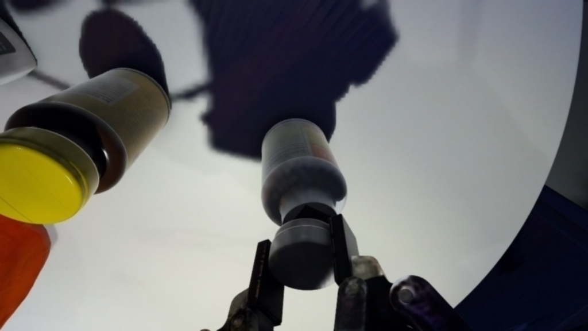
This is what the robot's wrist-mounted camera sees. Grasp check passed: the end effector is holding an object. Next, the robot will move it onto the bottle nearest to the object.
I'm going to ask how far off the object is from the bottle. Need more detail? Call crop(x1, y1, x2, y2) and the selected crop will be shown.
crop(250, 170, 380, 300)
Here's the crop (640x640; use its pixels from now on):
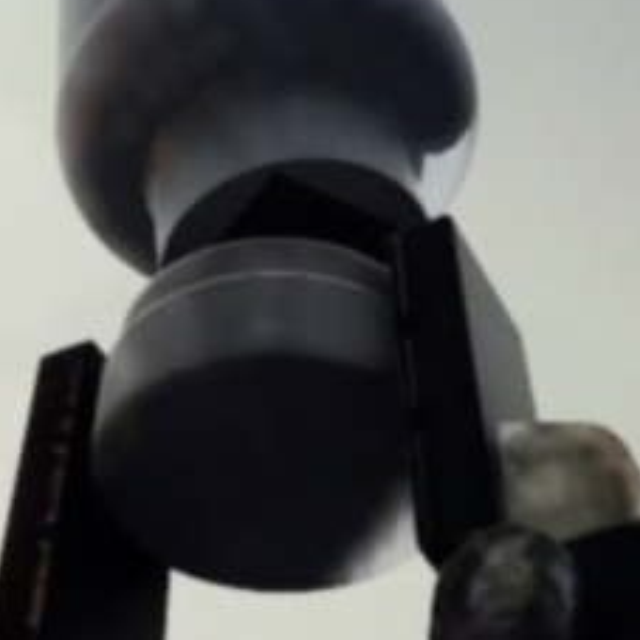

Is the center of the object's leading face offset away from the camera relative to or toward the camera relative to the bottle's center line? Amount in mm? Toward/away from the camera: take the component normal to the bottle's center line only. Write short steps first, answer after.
Leading end at [277, 354], bottle at [297, 266]
Gap along the axis ≈ 5.5 mm
Pushed straight on, it lands at [271, 318]
Its miss has a component of 45.6 px away from the camera
Scale that way ≈ 6.16 px/mm
Offset = 45.6 / 6.16 = 7.4 mm
=> away, 7.4 mm

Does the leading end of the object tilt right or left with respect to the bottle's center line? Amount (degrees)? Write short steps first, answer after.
Leading end at [277, 354]
10 mm back along its center line: [278, 427]
If it were straight, that would be at [290, 426]
The difference has a component of 12.6 px left
At about 9.29 px/mm, that's 12.6 / 9.29 = 1.4 mm
Its rear end leans asin(1.4 / 10) = 8° that way, so its leading end points right
=> right, 8 deg

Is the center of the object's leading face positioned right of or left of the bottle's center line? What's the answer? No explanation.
left
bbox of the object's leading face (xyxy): [120, 238, 437, 456]
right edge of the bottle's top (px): [435, 240]
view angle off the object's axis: 49 deg
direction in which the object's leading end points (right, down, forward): [0.04, -0.54, 0.84]
